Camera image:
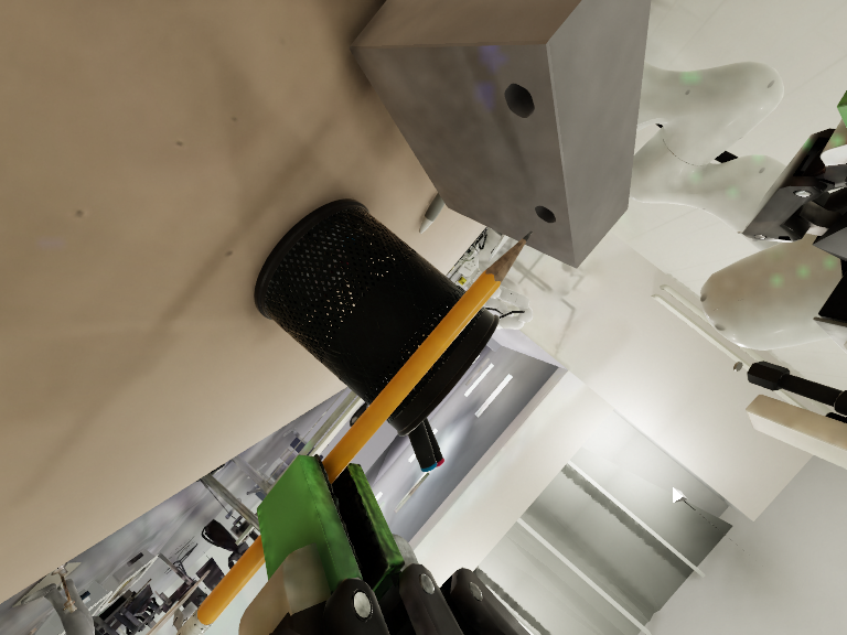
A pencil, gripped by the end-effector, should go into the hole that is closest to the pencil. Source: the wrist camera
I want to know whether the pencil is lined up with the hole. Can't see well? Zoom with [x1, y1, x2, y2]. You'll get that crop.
[440, 180, 560, 300]
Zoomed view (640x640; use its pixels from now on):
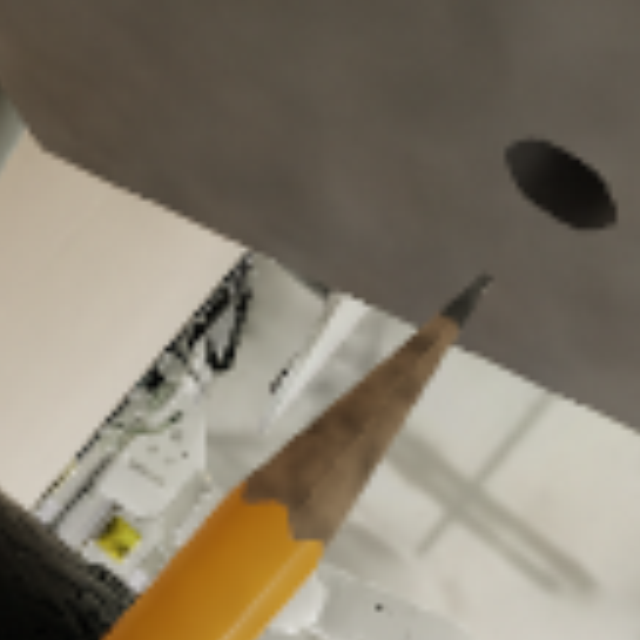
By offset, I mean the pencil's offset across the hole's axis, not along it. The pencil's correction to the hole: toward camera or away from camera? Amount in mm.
Toward camera, 2.7 mm.
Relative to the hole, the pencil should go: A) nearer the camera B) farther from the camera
A
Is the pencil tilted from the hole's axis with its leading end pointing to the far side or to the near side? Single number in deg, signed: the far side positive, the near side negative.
0
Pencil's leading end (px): (488, 276)
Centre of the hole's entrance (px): (560, 185)
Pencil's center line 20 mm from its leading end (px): (275, 526)
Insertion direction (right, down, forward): [0.64, -0.77, -0.03]
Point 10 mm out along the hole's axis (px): (450, 315)
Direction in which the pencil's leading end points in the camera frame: [0.65, -0.76, -0.02]
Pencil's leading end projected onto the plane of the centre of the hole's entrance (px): (548, 204)
